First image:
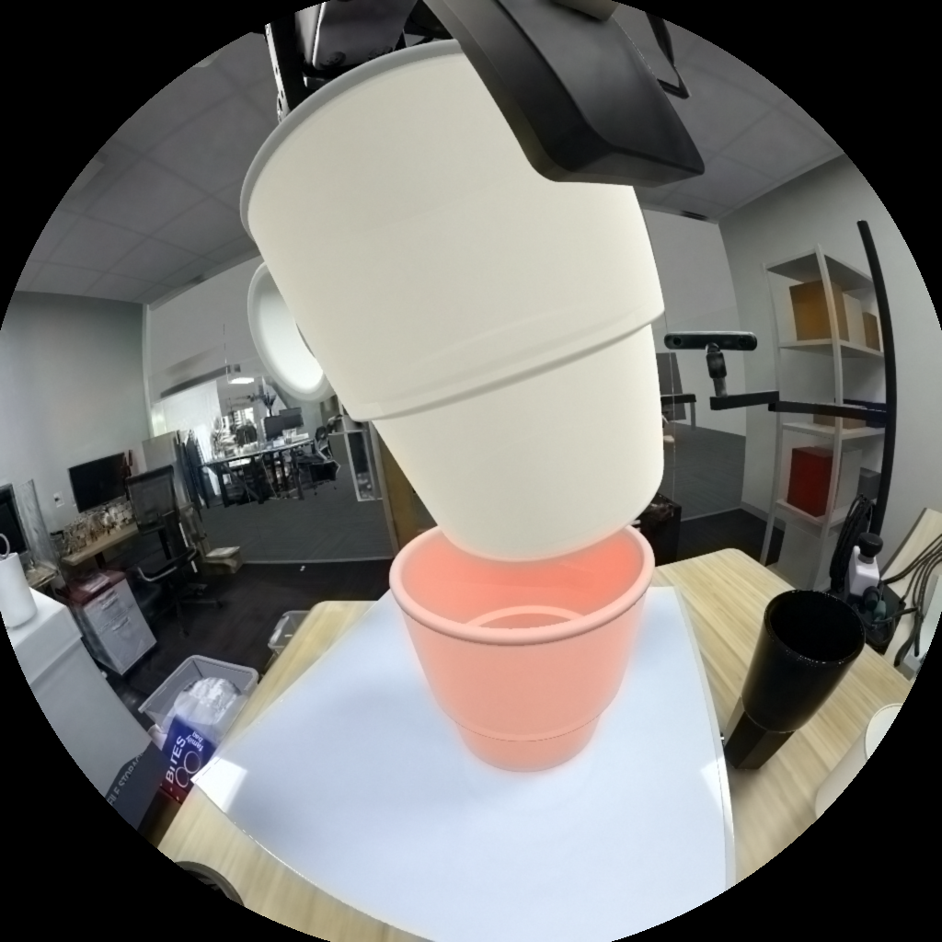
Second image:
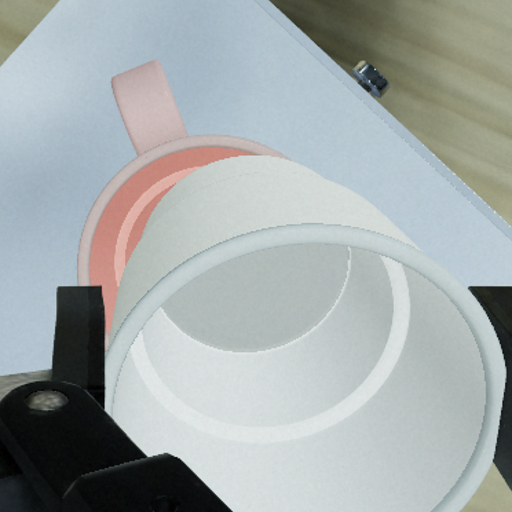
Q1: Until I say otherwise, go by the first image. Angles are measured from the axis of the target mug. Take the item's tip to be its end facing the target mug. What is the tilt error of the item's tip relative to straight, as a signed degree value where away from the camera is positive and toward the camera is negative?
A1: +15°
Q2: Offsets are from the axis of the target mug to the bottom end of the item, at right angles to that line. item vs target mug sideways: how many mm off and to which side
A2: 7.1 mm, right
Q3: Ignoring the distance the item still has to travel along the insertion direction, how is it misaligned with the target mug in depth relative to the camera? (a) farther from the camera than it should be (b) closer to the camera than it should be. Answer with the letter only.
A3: b
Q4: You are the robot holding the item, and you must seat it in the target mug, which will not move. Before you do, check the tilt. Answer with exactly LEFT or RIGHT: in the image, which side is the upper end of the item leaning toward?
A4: LEFT
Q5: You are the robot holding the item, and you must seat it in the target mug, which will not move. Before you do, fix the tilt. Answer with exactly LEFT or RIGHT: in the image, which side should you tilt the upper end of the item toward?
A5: RIGHT
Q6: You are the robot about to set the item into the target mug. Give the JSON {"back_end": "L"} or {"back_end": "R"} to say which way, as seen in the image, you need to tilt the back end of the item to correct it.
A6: {"back_end": "R"}
